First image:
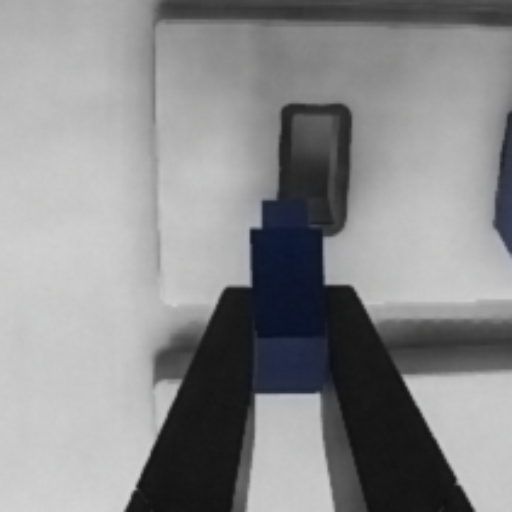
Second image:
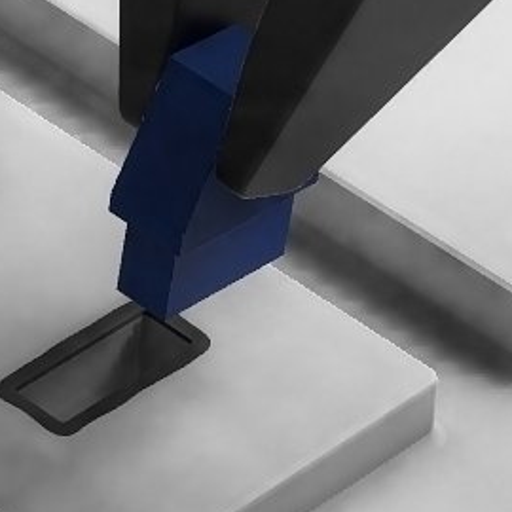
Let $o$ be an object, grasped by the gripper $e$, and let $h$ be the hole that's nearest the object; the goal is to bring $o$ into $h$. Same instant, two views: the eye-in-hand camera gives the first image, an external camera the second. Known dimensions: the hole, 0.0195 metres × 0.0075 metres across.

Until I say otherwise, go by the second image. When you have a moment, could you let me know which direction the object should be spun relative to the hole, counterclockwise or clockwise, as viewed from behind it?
Clockwise
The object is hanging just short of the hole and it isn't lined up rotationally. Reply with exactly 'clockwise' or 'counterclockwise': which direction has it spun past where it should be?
counterclockwise
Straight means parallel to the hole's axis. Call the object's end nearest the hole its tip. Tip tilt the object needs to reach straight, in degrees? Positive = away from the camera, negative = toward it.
+2.1°
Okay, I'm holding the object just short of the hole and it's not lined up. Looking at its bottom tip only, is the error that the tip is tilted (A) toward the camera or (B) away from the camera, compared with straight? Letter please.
A
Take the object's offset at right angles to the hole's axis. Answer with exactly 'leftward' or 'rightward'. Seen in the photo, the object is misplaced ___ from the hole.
rightward
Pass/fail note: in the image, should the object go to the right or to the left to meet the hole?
To the left
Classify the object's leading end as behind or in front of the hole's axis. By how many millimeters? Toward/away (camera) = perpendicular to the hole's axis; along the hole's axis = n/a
Behind, 2.7 mm
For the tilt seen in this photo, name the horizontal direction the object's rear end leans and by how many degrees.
Right, 4.8°
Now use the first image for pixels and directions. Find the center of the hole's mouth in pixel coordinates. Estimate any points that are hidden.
x=313, y=171
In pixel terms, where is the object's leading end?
x=284, y=251
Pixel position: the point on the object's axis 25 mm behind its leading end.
x=289, y=359
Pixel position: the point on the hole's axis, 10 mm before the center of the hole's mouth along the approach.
x=319, y=199
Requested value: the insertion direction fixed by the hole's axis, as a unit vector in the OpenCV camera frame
[-0.14, -0.41, 0.90]
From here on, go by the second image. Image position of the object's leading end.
x=200, y=271
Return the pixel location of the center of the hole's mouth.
x=104, y=365
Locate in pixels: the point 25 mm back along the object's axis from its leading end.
x=234, y=73
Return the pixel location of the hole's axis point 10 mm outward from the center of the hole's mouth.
x=108, y=290
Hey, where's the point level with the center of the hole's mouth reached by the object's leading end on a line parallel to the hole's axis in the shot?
x=195, y=354
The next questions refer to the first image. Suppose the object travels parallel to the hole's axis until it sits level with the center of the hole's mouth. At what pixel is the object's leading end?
x=280, y=218
